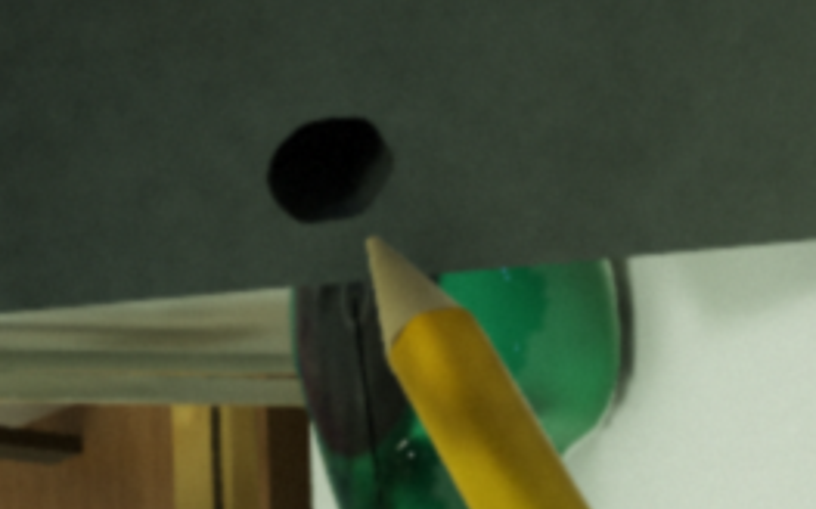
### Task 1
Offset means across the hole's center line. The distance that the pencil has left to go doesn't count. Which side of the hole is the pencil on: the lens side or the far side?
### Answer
the lens side

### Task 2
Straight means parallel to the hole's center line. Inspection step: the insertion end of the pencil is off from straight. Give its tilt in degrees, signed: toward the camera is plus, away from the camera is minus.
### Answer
-4.3°
